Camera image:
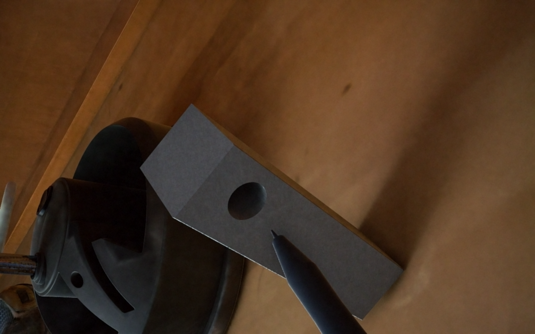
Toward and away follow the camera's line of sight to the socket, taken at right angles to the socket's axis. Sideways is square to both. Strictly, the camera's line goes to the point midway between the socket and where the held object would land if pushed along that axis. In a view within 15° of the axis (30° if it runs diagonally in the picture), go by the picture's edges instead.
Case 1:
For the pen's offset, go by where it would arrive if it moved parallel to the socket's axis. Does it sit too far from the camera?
Yes.
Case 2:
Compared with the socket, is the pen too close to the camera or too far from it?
Too far
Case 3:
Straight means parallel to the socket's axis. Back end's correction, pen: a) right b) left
a
